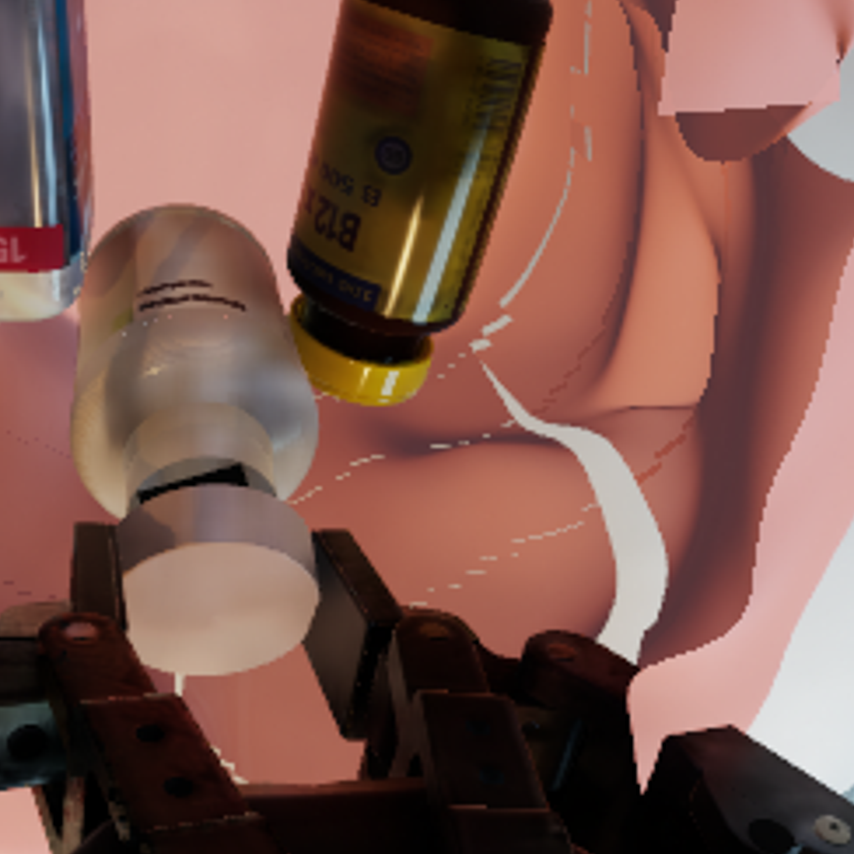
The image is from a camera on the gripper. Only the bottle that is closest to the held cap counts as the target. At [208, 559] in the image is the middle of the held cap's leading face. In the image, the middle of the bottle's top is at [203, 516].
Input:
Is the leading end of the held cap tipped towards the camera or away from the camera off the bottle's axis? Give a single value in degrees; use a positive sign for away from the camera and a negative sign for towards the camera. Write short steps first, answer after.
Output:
Leading end at [208, 559]
10 mm back along its center line: [211, 601]
If it were straight, that would be at [211, 599]
The difference has a component of 2.8 px away from the camera
At about 3.82 px/mm, that's 2.8 / 3.82 = 0.7 mm
Its back end leans asin(0.7 / 10) = 4° that way, so its leading end points towards the camera
=> -4

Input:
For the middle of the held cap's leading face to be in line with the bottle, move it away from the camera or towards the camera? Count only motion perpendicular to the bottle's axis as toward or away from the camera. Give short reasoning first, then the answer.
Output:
Leading end at [208, 559], bottle at [203, 516]
Gap along the axis ≈ 13.9 mm
Pushed straight on, it lands at [203, 509]
Its miss has a component of 7.3 px towards the camera
Scale that way ≈ 3.79 px/mm
Offset = 7.3 / 3.79 = 1.9 mm
=> Away
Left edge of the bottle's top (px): [126, 524]
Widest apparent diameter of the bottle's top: 154 px
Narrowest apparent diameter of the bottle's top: 113 px
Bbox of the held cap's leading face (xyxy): [104, 485, 311, 622]
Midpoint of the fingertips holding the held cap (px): [206, 575]
